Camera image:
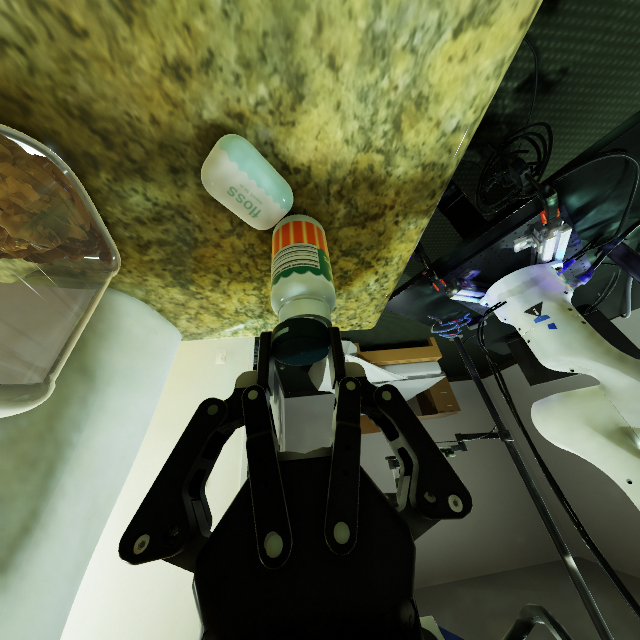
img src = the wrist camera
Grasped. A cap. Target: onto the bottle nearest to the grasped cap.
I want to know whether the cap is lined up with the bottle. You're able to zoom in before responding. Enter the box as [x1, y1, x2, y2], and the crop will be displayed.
[230, 250, 360, 380]
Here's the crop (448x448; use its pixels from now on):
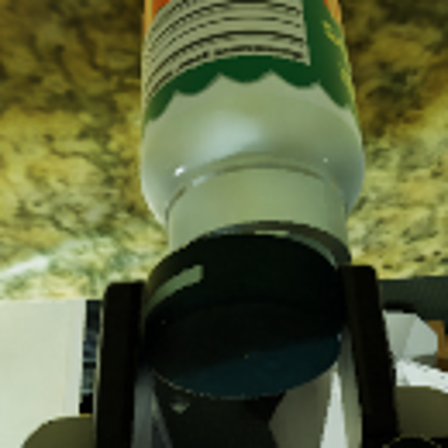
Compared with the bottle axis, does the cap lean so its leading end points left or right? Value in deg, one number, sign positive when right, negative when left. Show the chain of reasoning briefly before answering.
Leading end at [243, 293]
10 mm back along its center line: [244, 334]
If it were straight, that would be at [246, 336]
The difference has a component of 0.9 px left
At about 5.01 px/mm, that's 0.9 / 5.01 = 0.2 mm
Its tail end leans asin(0.2 / 10) = 1° that way, so its leading end points right
Answer: 1
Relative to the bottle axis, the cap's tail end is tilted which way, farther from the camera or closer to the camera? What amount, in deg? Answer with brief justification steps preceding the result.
If it were straight, the cap would be seen about 61° from end-on
It's seen about 55° from end-on
Its tail end leans 61 - 55 = 6° closer to the camera, so its leading end points farther from the camera
Answer: Closer, 6°
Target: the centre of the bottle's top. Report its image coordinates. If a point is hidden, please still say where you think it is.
[261, 273]
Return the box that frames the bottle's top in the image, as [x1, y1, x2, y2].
[168, 221, 351, 315]
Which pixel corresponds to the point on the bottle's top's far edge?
[263, 315]
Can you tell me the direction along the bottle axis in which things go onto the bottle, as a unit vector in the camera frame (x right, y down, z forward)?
[-0.11, -0.84, 0.54]
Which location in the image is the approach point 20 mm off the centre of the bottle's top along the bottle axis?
[269, 362]
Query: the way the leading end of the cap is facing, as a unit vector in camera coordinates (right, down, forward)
[-0.09, -0.78, 0.62]
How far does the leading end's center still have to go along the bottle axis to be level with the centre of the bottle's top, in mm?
3.2 mm
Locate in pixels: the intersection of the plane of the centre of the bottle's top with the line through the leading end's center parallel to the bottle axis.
[242, 280]
